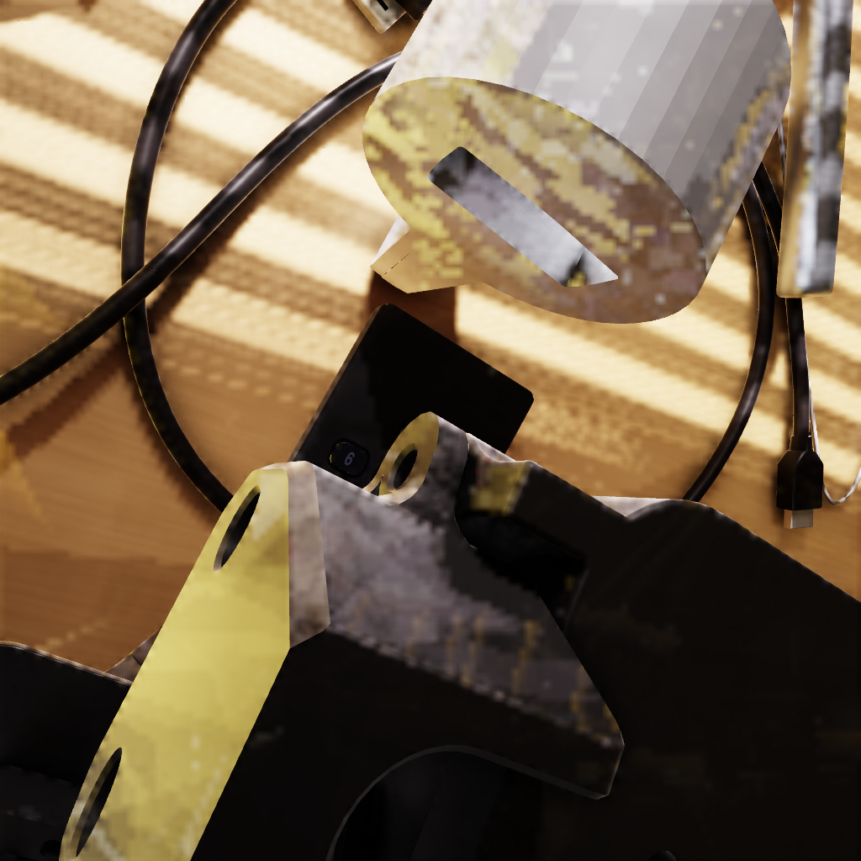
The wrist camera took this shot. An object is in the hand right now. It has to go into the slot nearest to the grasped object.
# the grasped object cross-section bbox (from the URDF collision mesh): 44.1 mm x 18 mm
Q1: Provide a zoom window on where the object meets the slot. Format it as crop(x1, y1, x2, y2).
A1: crop(330, 130, 740, 540)
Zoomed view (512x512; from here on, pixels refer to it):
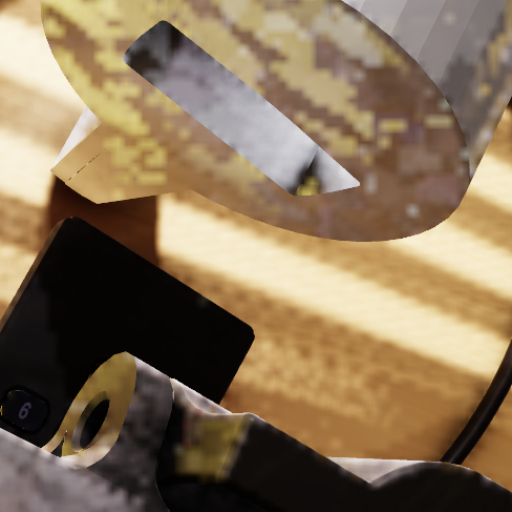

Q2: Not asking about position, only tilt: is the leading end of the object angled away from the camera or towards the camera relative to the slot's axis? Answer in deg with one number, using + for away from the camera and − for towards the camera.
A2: -5

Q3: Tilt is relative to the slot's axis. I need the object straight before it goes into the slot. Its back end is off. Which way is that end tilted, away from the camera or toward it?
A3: Away from the camera.

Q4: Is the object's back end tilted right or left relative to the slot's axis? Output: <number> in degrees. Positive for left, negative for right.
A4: 1

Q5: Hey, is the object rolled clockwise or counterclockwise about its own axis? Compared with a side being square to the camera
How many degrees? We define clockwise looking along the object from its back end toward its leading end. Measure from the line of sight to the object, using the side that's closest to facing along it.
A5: clockwise, 15°

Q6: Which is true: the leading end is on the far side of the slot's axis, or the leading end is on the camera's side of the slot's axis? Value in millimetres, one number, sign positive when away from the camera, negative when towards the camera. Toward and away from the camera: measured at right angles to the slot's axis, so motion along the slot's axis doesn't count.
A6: 17.2

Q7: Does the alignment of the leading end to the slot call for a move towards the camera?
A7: yes

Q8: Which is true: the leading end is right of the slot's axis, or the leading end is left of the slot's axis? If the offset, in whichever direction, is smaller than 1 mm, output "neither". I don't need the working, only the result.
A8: neither

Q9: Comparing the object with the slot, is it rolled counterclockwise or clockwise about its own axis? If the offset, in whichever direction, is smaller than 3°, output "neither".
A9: counterclockwise

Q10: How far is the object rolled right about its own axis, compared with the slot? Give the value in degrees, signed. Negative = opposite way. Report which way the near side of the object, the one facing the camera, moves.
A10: -6

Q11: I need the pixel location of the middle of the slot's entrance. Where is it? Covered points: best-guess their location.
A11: [239, 119]

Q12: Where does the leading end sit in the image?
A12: [155, 274]

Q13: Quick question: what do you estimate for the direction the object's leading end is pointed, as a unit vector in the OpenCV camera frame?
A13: [0.48, -0.87, 0.07]

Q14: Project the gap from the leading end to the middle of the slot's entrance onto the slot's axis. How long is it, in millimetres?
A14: 28.3 mm

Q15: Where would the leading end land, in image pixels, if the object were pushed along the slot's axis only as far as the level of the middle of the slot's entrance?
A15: [219, 154]
